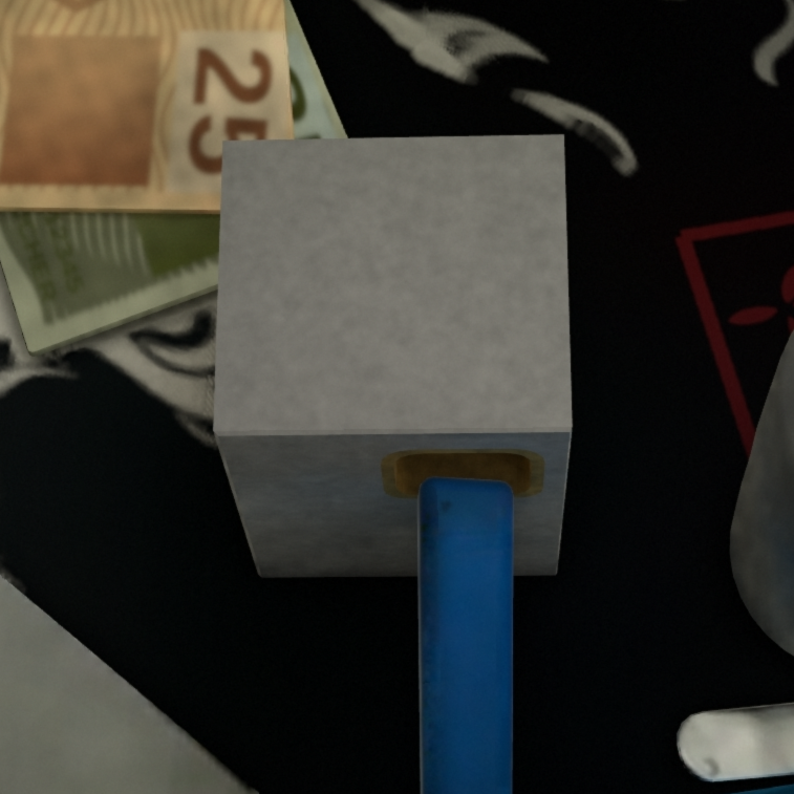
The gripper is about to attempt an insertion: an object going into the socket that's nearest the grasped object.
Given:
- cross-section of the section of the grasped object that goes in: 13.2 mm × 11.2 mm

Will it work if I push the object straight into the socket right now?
Not yet. Swing the object's back end 5° closer to the camera, pivoting on its leading end. Twist it 4° counterclockwise, as seen from its back end. Then slide it straight in.
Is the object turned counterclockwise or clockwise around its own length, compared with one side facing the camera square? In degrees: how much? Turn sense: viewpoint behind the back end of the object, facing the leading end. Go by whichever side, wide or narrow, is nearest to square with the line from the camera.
Clockwise, 3°
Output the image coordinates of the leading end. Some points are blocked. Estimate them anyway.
(464, 482)
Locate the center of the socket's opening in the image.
(462, 474)
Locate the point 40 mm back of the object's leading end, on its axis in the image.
(465, 768)
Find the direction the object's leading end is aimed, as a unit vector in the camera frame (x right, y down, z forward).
[0.01, -0.96, 0.27]
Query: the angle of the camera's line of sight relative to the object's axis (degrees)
76°
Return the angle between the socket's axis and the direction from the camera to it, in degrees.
70°
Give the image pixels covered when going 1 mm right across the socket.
7.1
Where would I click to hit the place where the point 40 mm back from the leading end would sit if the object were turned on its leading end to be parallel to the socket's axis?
(467, 764)
